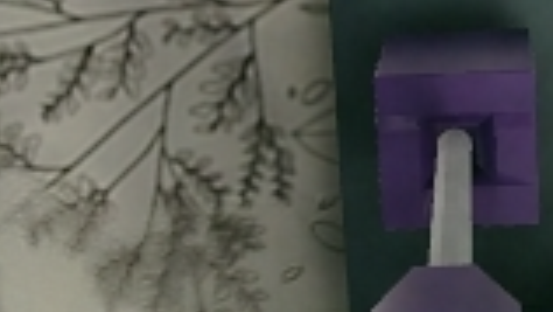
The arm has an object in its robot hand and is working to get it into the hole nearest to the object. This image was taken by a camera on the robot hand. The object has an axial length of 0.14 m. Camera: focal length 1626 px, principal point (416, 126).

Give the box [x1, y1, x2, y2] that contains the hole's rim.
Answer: [421, 116, 493, 185]

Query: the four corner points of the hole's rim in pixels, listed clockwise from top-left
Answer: (421, 118), (490, 116), (493, 182), (424, 185)

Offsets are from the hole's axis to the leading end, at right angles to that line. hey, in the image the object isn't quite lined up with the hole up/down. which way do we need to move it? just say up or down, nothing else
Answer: down

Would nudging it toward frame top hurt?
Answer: Yes

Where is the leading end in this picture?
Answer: (454, 141)

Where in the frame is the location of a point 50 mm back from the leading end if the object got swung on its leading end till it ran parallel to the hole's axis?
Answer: (448, 239)

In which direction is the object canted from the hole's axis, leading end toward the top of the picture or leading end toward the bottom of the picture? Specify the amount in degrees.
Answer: Down, 1°

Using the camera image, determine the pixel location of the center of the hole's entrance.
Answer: (457, 150)

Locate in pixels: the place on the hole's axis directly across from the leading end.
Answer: (457, 158)

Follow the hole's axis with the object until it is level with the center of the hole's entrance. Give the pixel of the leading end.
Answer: (455, 134)

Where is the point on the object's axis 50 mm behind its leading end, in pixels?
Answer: (451, 236)

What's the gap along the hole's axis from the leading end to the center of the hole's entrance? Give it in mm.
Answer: 4.6 mm

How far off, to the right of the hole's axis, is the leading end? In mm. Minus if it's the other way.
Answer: -0.4

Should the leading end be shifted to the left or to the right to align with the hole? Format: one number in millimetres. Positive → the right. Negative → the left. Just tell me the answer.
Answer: 0.4

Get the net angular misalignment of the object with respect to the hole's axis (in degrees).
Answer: 1°
